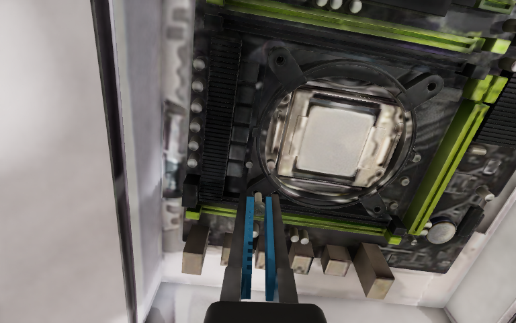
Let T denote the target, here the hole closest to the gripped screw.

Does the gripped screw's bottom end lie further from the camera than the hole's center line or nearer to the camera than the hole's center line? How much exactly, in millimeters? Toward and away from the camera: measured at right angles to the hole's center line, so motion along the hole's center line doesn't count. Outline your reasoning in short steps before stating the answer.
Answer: Leading end at (258, 194), hole at (255, 193)
Gap along the axis ≈ 10.0 mm
Pushed straight in, it lands at (258, 185)
Its miss has a component of 8.0 px nearer to the camera
Scale that way ≈ 1.37 px/mm
Offset = 8.0 / 1.37 = 5.8 mm
Answer: nearer, 5.8 mm
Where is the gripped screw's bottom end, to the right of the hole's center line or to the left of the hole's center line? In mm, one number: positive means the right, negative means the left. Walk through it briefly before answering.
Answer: Leading end at (258, 194), hole at (255, 193)
Gap along the axis ≈ 10.0 mm
Pushed straight in, it lands at (258, 185)
Its miss has a component of 2.6 px to the right
Scale that way ≈ 1.63 px/mm
Offset = 2.6 / 1.63 = 1.6 mm
Answer: +1.6
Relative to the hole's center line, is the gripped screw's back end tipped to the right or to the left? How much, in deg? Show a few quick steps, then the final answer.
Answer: Leading end at (258, 194)
10 mm back along its center line: (258, 204)
If it were straight, that would be at (258, 204)
The difference has a component of 0.2 px to the right
At about 1.83 px/mm, that's 0.2 / 1.83 = 0.1 mm
Its back end leans asin(0.1 / 10) = 1° that way, so its leading end points to the left
Answer: right, 1°
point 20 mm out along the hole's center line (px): (255, 213)
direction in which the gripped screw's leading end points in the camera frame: [-0.01, -0.46, 0.89]
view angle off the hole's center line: 34°
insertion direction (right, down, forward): [0.00, -0.46, 0.89]
